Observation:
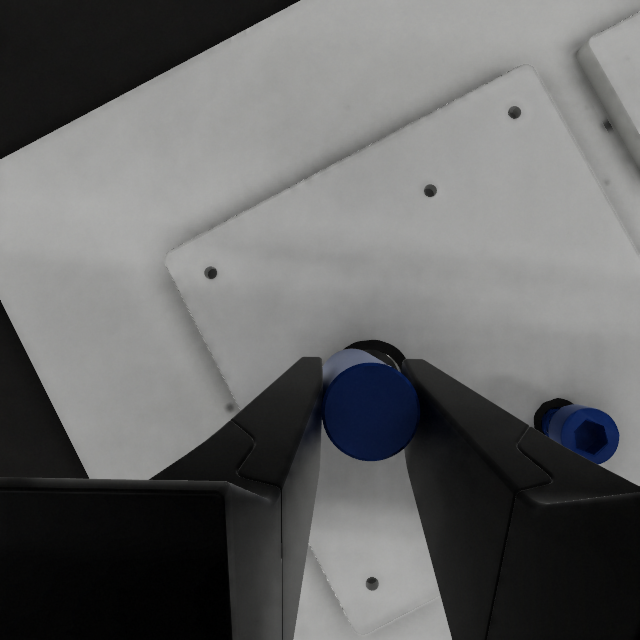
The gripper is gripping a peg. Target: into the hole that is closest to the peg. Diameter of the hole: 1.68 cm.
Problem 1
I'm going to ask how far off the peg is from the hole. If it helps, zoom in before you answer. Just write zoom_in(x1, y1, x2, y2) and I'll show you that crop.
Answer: zoom_in(300, 280, 480, 460)
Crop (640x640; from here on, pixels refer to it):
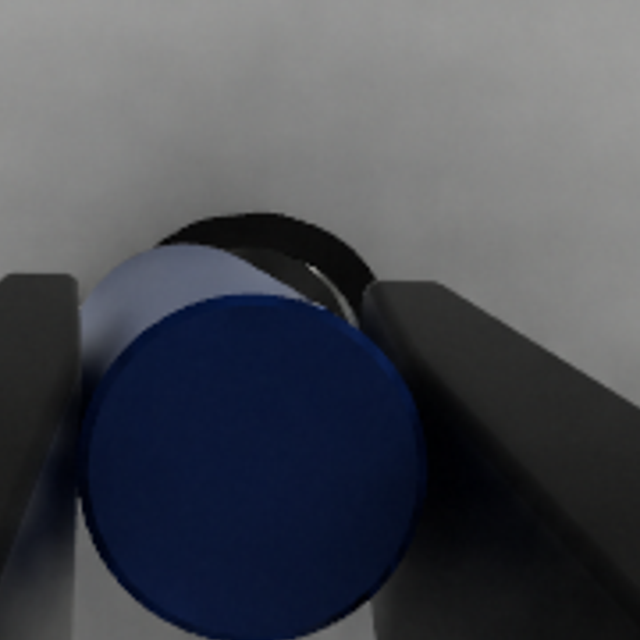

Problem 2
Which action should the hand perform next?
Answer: Shift the peg 4.9 mm right and 0.8 mm down in the image. Then slide it straight in.

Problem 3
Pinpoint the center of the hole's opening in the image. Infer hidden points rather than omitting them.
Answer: (248, 364)

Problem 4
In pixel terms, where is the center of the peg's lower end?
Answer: (183, 357)

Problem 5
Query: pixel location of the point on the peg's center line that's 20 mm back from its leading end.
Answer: (204, 389)

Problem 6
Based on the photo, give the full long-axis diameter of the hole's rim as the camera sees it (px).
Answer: 237

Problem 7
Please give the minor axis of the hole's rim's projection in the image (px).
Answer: 232

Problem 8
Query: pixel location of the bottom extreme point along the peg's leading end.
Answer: (183, 472)

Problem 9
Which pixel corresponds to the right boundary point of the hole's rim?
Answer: (367, 365)

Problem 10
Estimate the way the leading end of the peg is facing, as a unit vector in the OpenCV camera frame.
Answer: [-0.01, 0.01, 1.00]

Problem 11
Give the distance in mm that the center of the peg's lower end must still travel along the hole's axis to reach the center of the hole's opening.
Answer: Unclear from nearly end-on: about 0 to 10 mm. A side view would settle it.

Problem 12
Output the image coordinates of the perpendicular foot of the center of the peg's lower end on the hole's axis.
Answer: (252, 369)

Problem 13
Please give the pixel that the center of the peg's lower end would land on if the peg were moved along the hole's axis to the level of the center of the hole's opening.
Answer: (181, 353)
